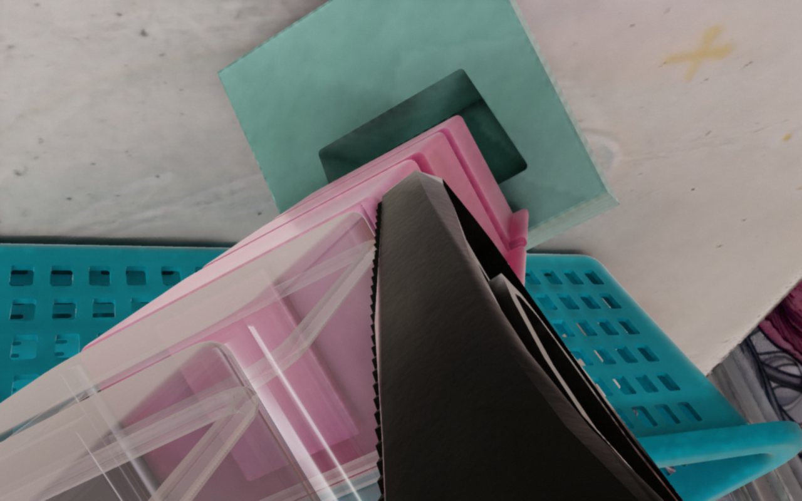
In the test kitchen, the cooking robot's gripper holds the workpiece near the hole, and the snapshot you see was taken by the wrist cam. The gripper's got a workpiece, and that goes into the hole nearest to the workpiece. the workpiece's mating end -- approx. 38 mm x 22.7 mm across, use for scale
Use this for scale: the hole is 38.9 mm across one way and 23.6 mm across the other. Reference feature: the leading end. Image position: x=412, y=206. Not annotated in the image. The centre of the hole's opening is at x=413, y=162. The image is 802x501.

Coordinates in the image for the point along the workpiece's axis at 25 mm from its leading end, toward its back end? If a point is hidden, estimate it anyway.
x=389, y=236
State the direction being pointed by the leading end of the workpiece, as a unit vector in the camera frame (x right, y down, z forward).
[0.16, -0.25, 0.95]
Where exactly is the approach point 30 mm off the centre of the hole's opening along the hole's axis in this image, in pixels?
x=358, y=142
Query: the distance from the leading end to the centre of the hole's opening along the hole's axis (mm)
4.4
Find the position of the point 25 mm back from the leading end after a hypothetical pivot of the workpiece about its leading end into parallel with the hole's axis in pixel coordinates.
x=365, y=197
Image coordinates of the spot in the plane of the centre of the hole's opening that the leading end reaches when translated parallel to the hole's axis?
x=419, y=207
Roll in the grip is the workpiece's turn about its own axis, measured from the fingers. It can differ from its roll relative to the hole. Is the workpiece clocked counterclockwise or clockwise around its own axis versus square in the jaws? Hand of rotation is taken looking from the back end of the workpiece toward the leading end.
Clockwise
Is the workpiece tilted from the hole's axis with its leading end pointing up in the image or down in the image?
Up
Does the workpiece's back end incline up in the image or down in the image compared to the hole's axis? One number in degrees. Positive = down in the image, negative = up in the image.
+12
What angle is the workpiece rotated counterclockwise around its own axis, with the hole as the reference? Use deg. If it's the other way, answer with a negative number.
-1
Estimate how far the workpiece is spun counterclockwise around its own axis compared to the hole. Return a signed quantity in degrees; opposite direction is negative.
-1
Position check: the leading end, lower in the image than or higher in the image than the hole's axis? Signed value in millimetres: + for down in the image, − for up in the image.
+8.3
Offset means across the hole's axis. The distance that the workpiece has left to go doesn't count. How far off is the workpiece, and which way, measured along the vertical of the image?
8.3 mm toward the bottom
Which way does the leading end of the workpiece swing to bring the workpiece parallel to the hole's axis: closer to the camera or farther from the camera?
Closer
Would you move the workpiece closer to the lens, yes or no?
No
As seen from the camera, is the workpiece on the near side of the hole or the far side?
near
